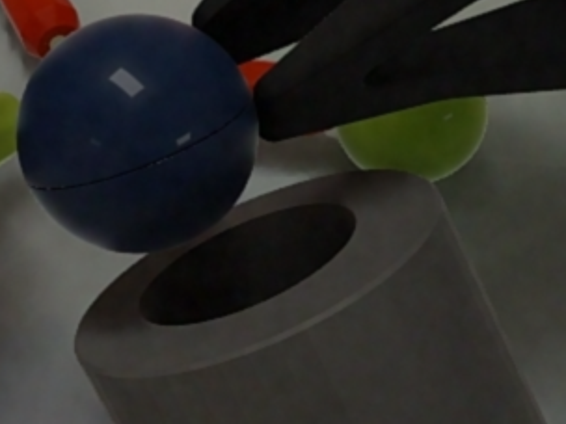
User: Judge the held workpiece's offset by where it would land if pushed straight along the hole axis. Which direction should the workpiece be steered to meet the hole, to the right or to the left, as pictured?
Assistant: It should be steered to the right.
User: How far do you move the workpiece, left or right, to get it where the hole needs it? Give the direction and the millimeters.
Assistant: 7.3 mm right
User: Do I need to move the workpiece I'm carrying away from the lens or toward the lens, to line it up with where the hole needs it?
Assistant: I need to move it away from the lens.
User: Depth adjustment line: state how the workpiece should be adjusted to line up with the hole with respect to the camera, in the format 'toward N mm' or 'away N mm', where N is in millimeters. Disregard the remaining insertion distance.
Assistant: away 2.9 mm
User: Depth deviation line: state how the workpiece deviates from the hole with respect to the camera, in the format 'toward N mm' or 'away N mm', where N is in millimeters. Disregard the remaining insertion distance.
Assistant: toward 2.9 mm
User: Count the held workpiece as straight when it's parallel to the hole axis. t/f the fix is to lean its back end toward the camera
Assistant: false
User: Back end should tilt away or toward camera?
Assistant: away
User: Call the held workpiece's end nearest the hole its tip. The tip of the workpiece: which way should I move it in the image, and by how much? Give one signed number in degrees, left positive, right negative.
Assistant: -5.4°
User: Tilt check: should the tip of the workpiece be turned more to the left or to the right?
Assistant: right
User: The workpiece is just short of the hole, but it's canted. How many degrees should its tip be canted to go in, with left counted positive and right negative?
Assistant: -5.4°
